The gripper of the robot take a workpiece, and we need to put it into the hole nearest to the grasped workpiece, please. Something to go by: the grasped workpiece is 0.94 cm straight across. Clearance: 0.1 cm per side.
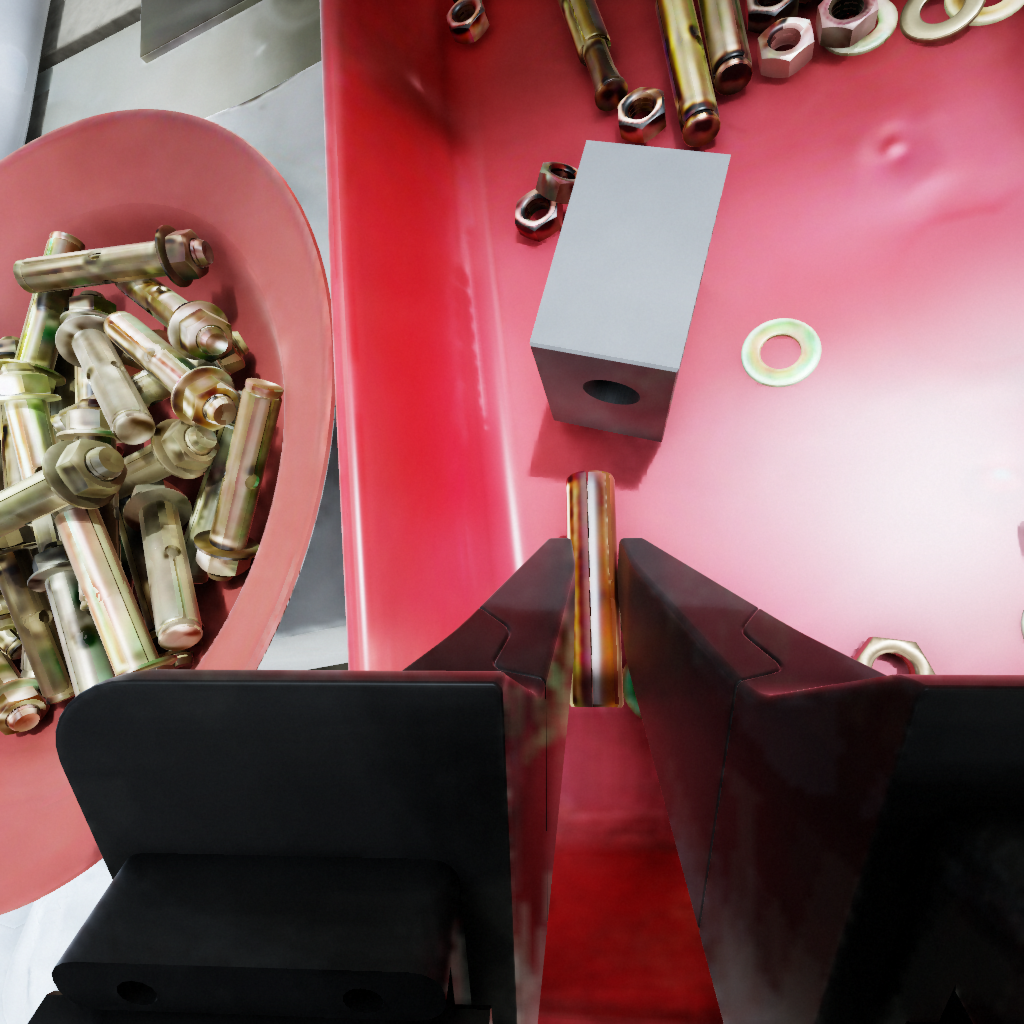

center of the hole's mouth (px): (611, 392)
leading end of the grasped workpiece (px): (590, 478)
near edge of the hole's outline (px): (614, 381)
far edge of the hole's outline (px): (608, 402)
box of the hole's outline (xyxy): [582, 379, 640, 404]
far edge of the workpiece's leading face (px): (588, 486)
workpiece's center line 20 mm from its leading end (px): (592, 579)
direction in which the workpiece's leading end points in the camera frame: [0.01, -0.95, 0.30]

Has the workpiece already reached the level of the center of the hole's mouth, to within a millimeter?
no
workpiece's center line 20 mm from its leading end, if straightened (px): (564, 577)
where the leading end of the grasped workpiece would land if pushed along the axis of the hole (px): (611, 397)

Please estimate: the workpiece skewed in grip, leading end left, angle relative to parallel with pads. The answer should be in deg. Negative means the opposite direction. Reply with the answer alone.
-0.3

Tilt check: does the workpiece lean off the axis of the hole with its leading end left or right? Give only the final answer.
left

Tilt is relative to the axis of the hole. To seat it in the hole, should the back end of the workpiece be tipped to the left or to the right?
left

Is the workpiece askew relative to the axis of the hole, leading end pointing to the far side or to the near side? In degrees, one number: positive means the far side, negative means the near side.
+8.5

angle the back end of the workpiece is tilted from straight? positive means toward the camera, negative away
+8.5°

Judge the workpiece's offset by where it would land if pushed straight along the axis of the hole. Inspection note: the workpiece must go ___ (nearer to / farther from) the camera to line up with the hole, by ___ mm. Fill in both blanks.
Nearer to, 2.4 mm

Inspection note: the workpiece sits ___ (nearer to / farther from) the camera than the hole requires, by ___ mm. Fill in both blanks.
Farther from, 2.4 mm
